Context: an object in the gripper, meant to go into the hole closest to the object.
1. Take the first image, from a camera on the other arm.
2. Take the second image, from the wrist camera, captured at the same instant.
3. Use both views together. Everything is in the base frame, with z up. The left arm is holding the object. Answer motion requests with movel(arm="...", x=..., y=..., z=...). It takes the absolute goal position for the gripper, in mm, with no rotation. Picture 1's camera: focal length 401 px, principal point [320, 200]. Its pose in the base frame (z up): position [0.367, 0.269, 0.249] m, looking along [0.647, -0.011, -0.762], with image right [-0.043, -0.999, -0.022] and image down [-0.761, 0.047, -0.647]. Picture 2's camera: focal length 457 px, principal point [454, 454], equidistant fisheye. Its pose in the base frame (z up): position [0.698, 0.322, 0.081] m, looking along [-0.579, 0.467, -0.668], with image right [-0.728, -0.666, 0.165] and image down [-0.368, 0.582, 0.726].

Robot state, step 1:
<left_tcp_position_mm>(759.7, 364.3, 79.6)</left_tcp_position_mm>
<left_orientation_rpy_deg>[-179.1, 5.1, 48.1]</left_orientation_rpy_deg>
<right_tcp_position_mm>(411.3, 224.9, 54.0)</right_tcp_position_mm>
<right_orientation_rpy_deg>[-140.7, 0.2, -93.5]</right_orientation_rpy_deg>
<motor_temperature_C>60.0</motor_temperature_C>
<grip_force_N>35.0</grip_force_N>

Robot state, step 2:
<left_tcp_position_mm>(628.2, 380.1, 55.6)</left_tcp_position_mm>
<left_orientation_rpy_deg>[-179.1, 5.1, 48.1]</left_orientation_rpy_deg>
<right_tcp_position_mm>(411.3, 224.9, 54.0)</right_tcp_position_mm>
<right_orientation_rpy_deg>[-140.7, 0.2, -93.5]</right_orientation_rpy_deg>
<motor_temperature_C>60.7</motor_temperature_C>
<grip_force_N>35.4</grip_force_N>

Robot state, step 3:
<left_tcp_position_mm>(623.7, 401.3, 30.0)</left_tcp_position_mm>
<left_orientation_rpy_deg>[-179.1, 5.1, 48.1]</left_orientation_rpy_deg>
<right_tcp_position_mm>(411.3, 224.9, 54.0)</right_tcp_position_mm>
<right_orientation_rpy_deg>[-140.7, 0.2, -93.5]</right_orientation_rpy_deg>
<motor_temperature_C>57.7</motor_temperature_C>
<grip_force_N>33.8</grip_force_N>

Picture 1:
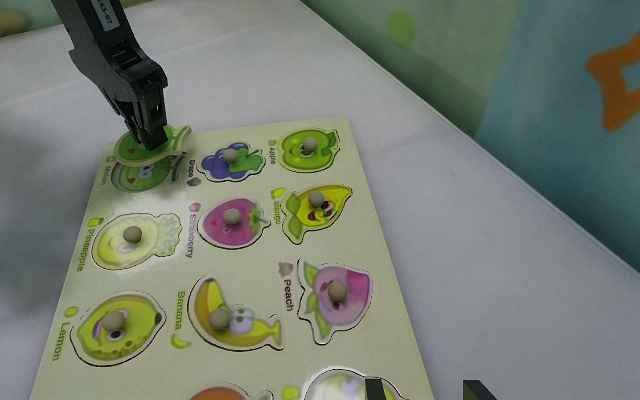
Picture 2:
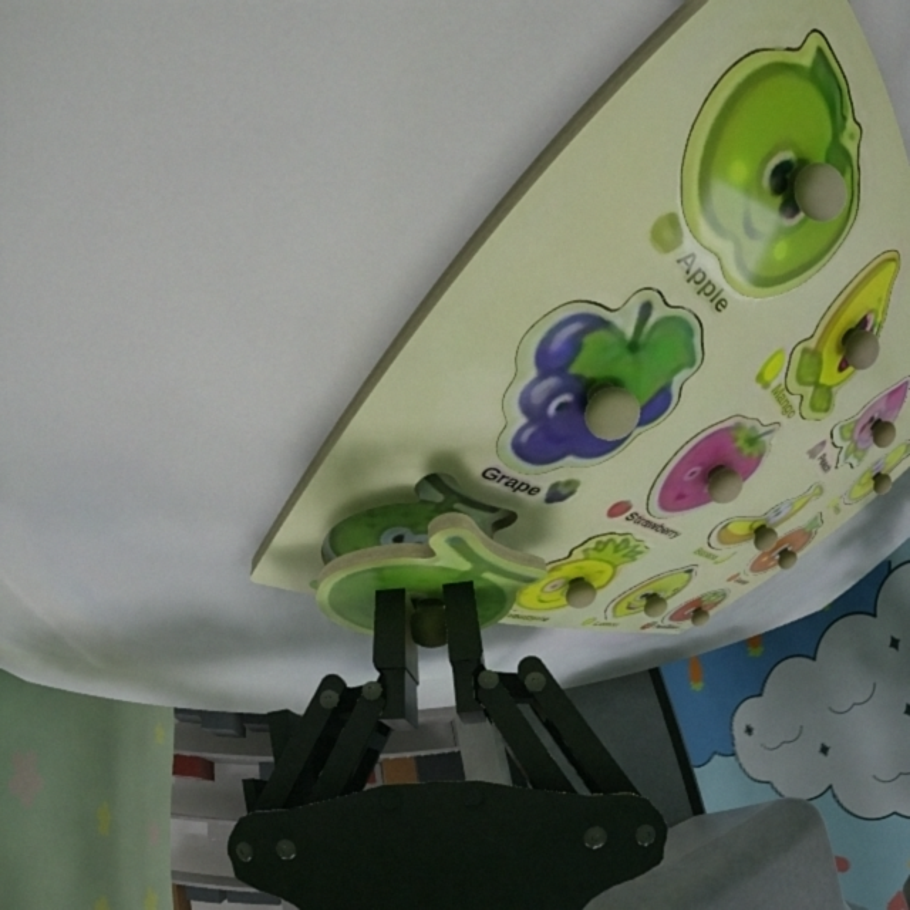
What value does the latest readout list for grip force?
33.8 N
